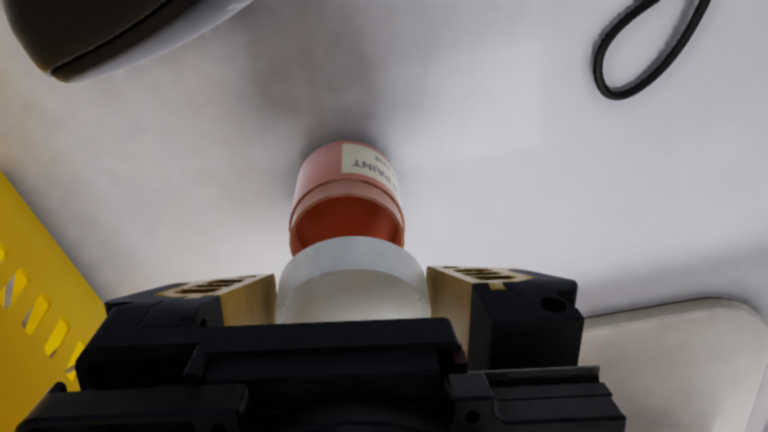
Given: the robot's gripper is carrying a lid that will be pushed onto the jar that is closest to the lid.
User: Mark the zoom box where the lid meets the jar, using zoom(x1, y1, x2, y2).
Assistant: zoom(150, 130, 450, 430)
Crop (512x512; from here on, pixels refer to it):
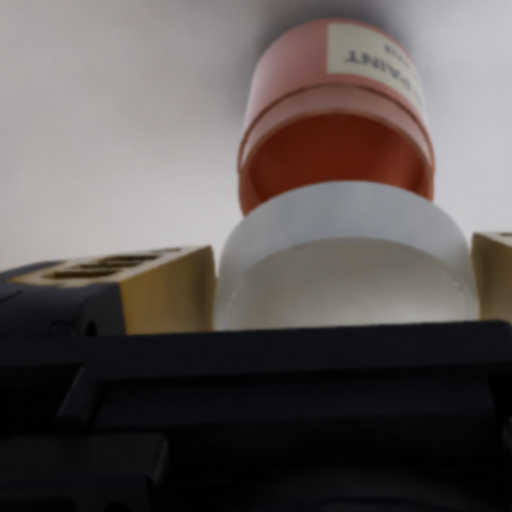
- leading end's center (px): x=346, y=273
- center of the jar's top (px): x=337, y=194
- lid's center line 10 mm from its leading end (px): x=347, y=309
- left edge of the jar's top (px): x=237, y=195
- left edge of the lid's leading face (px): x=219, y=276
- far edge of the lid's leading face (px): x=346, y=350
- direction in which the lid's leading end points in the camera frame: [-0.07, -0.63, 0.77]
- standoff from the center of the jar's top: 30.1 mm
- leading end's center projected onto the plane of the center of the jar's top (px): x=345, y=195
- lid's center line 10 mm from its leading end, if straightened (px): x=346, y=303
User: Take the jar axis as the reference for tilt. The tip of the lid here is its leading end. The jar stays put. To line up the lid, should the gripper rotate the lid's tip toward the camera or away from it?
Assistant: Rotate the tip 9° away from the camera.
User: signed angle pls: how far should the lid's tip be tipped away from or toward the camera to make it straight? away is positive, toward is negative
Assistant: +9°
